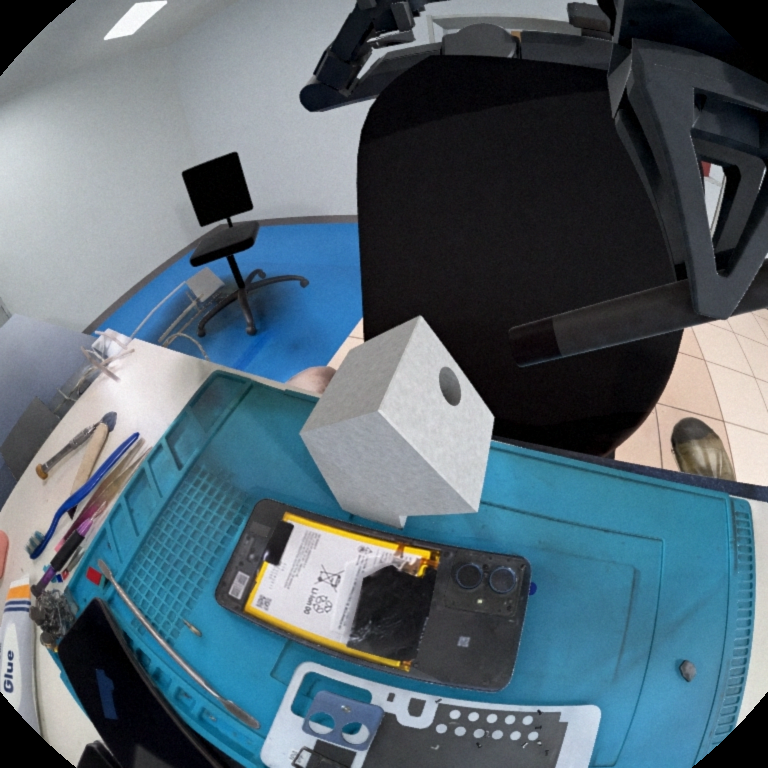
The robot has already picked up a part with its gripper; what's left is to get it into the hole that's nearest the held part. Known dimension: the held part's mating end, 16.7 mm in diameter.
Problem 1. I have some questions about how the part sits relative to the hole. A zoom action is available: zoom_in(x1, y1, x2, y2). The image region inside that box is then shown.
zoom_in(400, 200, 660, 460)
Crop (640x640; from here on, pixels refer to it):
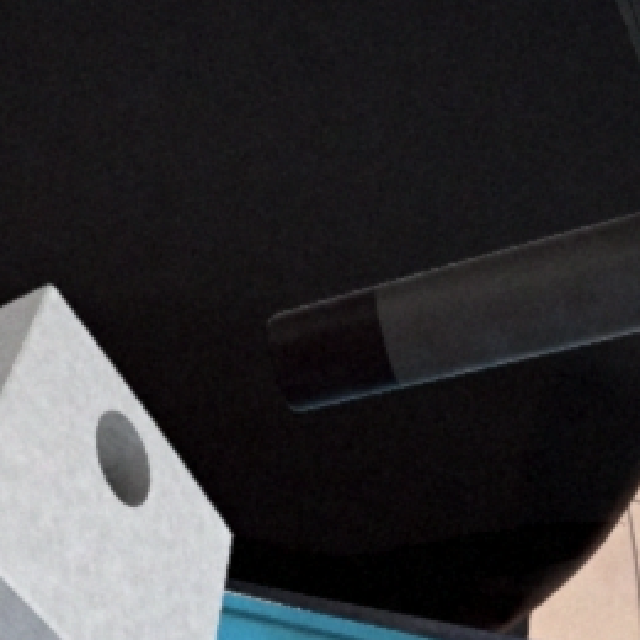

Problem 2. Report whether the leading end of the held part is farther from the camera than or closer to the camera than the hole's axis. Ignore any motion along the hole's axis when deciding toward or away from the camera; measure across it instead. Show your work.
Leading end at (282, 364), hole at (124, 458)
Gap along the axis ≈ 29.9 mm
Pushed straight in, it lands at (135, 414)
Its miss has a component of 23.6 px farther from the camera
Scale that way ≈ 2.6 px/mm
Offset = 23.6 / 2.6 = 9.1 mm
Final answer: farther

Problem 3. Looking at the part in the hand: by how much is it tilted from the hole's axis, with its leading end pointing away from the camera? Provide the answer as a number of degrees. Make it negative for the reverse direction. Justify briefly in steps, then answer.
If it were straight, the part would be seen about 74° from end-on
It's seen about 75° from end-on
Its tail end leans 75 - 74 = 1° farther from the camera, so its leading end points closer to the camera
Final answer: -1

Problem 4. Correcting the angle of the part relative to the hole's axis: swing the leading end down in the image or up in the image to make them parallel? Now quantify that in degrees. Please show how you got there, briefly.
Leading end at (282, 364)
50 mm back along its center line: (569, 289)
If it were straight, that would be at (563, 265)
The difference has a component of 24.7 px down in the image
At about 6.66 px/mm, that's 24.7 / 6.66 = 3.7 mm
Its tail end leans asin(3.7 / 50) = 4° that way, so its leading end points up in the image
Final answer: 4° down

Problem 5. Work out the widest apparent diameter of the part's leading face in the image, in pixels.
99

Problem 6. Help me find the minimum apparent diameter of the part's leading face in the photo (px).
26

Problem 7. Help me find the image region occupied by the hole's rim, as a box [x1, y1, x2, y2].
[95, 410, 150, 507]

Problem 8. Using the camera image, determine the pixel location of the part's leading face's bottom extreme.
(294, 412)

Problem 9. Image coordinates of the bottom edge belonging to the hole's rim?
(139, 506)

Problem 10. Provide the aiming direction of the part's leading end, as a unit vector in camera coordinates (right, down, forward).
[-0.76, 0.19, 0.62]

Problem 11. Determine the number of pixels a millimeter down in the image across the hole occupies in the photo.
5.7

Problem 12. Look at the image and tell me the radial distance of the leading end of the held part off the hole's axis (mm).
11.3
